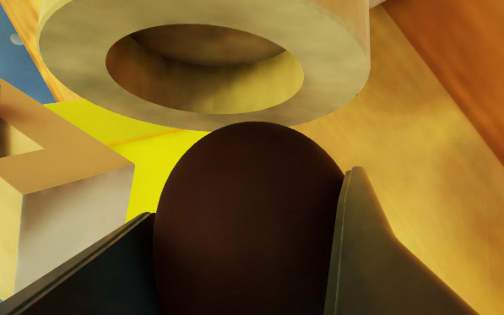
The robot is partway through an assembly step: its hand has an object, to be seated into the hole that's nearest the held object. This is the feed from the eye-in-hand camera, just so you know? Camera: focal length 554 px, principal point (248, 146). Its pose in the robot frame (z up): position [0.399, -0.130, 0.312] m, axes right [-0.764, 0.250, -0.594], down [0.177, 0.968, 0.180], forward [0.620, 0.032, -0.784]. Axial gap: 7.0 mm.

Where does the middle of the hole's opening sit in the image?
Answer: (205, 76)
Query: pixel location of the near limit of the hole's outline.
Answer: (205, 24)
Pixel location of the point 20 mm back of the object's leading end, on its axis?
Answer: (257, 227)
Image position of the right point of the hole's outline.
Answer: (302, 83)
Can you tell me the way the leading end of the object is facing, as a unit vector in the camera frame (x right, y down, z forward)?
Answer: [-0.14, -0.98, 0.11]
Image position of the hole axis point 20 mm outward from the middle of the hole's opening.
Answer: (197, 179)
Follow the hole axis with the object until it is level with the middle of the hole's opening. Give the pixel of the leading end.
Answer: (243, 89)
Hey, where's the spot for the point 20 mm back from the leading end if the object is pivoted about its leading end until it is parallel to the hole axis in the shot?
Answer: (236, 226)
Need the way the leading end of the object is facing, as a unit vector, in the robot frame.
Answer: [0.00, -0.98, -0.18]
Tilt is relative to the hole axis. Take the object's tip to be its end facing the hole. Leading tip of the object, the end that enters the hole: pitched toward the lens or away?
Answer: Toward the lens
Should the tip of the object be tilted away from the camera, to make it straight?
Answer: Yes
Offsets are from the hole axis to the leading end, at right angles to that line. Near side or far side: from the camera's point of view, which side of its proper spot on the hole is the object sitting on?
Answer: Far side
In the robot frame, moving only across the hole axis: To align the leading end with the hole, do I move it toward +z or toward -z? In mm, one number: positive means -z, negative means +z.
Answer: -7.6
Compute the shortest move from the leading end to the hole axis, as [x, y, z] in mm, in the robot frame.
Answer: [2.2, -3.9, 7.6]
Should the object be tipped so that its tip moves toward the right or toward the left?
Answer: Its tip should move toward the right.
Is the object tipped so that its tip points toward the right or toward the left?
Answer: Its tip points toward the left.
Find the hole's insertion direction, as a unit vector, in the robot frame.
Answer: [0.00, -0.89, -0.45]
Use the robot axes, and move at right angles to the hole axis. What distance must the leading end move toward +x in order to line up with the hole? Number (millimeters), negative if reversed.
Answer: 2.2
